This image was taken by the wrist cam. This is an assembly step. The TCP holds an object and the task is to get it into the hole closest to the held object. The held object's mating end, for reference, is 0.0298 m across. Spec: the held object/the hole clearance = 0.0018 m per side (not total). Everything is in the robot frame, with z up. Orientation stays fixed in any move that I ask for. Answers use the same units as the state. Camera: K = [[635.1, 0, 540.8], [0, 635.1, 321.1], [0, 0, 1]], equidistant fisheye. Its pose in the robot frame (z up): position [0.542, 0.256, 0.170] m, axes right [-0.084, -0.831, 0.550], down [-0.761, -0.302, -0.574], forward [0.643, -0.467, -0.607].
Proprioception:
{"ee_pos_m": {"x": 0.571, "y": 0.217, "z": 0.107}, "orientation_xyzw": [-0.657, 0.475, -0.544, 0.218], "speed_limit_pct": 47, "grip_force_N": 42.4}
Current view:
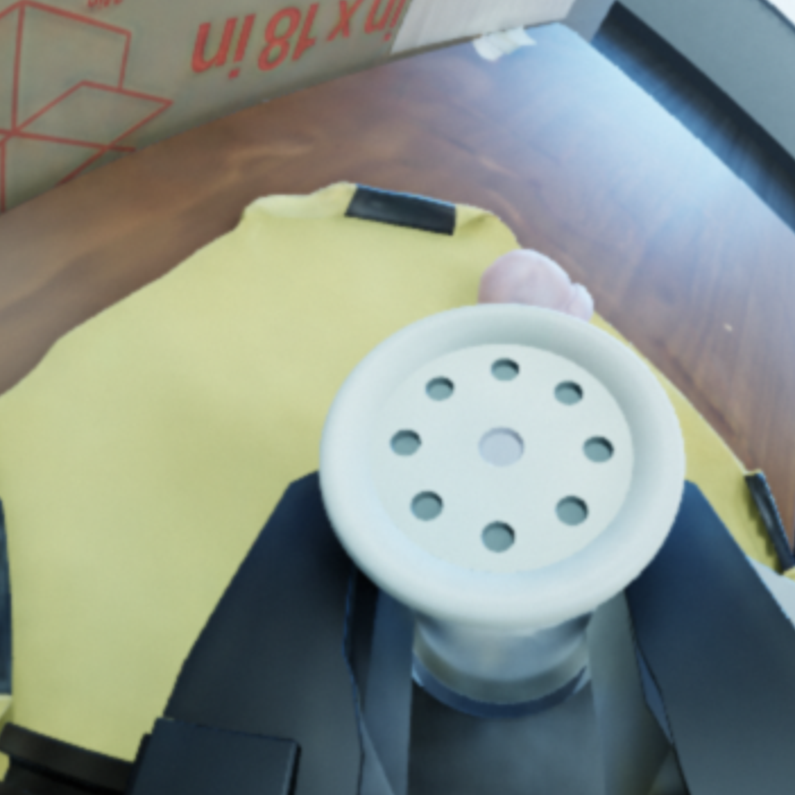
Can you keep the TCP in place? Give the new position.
{"x": 0.571, "y": 0.217, "z": 0.107}
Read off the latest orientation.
[-0.657, 0.475, -0.544, 0.218]
